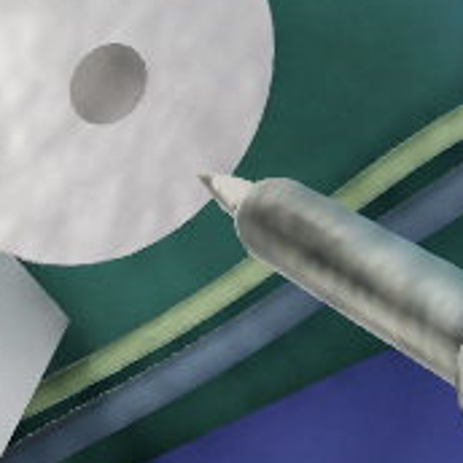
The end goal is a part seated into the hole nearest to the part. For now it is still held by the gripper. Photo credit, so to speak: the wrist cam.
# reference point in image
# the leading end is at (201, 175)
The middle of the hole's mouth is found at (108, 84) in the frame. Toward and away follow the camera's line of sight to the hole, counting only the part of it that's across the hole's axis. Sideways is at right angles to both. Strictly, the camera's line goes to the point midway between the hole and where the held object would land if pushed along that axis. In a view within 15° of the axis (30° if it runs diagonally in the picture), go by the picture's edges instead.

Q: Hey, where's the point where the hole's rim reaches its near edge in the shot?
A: (79, 62)

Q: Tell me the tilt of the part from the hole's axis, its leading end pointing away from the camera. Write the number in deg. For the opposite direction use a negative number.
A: 7

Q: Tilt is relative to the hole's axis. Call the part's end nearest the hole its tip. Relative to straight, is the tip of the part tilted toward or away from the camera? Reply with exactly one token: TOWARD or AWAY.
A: AWAY

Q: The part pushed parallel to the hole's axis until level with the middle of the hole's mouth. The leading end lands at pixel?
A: (96, 96)

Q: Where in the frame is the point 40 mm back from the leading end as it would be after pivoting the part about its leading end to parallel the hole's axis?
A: (415, 336)

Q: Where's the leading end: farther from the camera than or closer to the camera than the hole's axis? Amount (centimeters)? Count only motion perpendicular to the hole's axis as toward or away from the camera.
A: closer, 0.03 cm

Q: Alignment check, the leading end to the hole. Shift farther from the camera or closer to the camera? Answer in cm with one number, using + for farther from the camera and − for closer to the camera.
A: 0.03

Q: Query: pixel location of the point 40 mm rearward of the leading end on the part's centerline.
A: (397, 290)

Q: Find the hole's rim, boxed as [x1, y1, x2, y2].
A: [69, 42, 147, 125]

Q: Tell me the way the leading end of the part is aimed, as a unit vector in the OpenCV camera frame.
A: [-0.49, -0.10, 0.87]

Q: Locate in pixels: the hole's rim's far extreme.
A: (137, 105)
